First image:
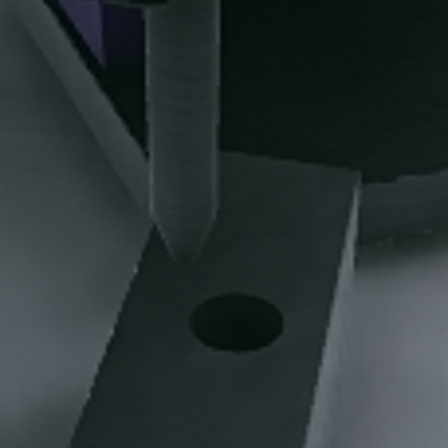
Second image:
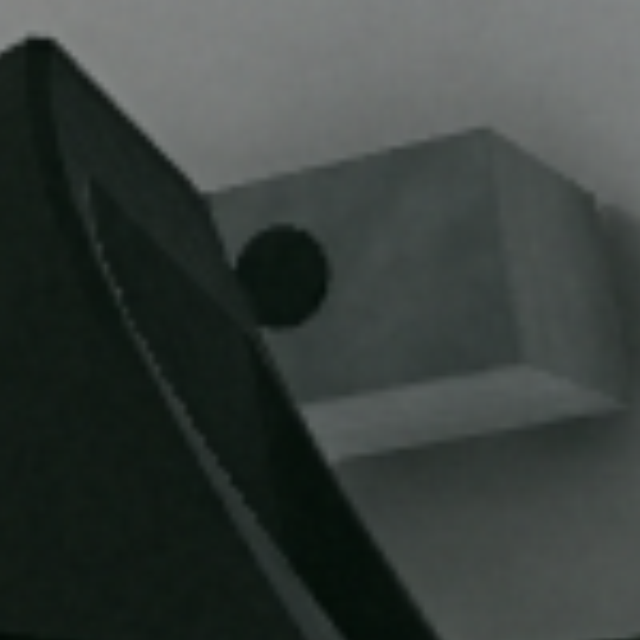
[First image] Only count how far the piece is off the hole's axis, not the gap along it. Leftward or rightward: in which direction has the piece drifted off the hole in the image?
Leftward
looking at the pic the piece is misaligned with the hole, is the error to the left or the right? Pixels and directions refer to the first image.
to the left
